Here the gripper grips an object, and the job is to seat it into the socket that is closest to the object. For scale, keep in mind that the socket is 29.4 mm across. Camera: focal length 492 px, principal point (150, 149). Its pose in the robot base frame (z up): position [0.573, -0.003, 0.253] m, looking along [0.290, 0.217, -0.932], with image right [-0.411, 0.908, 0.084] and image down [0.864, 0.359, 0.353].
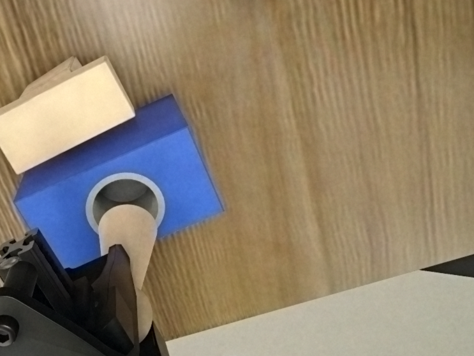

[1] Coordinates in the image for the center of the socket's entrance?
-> (125, 208)
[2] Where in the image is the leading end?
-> (127, 229)
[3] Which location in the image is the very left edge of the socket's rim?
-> (92, 211)
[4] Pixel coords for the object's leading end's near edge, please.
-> (125, 203)
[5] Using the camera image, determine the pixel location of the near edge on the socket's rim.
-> (123, 179)
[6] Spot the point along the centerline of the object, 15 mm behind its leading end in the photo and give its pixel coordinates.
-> (126, 250)
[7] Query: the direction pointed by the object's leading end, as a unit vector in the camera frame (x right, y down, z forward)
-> [0.00, -0.41, 0.91]
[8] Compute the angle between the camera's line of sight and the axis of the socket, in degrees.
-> 28°
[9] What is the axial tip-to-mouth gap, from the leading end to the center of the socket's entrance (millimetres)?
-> 17.4 mm
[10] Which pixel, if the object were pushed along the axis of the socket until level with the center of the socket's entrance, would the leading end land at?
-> (126, 209)
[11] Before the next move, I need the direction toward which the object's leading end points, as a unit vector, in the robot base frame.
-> [-0.09, 0.06, -0.99]
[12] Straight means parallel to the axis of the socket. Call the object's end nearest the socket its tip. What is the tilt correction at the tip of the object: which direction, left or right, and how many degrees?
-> Left, 5°
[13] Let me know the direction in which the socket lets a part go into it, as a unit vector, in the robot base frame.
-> [0.00, 0.00, -1.00]
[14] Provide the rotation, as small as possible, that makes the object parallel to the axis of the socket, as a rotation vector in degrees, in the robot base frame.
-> [-3, -5, 0]
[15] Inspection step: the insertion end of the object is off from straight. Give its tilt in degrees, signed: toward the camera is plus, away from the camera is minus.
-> 3°
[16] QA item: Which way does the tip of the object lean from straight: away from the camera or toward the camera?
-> The tip leans 3° toward the camera.
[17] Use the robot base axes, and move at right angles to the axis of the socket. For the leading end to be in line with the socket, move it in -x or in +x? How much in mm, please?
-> -x, 0.2 mm
